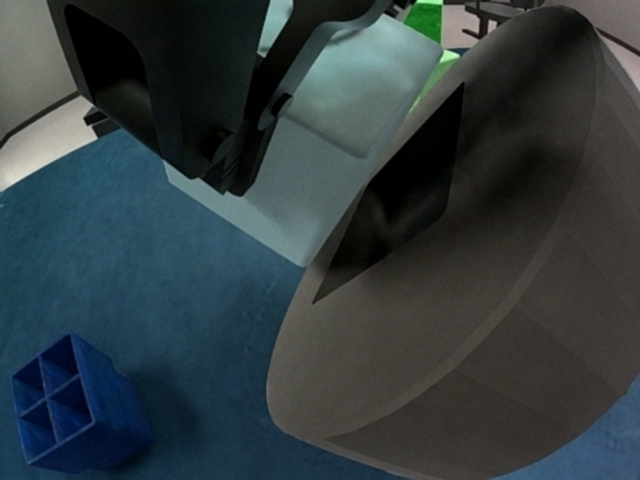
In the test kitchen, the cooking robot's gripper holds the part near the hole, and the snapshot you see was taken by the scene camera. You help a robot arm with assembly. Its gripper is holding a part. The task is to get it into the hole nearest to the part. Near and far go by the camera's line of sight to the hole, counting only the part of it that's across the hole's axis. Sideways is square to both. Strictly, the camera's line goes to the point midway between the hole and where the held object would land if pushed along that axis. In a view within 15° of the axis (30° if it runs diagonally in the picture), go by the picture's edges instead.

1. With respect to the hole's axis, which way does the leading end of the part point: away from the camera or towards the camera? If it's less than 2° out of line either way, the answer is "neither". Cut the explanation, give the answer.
towards
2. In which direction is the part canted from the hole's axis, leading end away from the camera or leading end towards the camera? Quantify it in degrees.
towards, 10°
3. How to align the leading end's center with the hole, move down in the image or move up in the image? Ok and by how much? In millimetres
down, 6.0 mm
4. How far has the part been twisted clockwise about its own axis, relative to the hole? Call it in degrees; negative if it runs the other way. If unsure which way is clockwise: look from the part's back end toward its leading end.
+7
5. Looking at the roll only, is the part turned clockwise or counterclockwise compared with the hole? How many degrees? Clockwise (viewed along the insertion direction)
clockwise, 7°
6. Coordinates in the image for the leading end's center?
(376, 161)
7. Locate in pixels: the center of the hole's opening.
(390, 192)
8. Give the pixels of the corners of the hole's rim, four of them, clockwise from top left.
(464, 79), (445, 215), (310, 306), (367, 182)
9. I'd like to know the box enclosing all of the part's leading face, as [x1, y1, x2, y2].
[305, 48, 447, 270]
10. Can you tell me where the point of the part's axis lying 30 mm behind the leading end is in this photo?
(304, 117)
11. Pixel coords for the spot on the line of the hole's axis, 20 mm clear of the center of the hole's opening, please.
(343, 159)
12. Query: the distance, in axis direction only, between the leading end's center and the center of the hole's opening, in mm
10.2 mm
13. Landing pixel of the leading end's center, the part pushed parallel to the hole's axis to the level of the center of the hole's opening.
(399, 177)
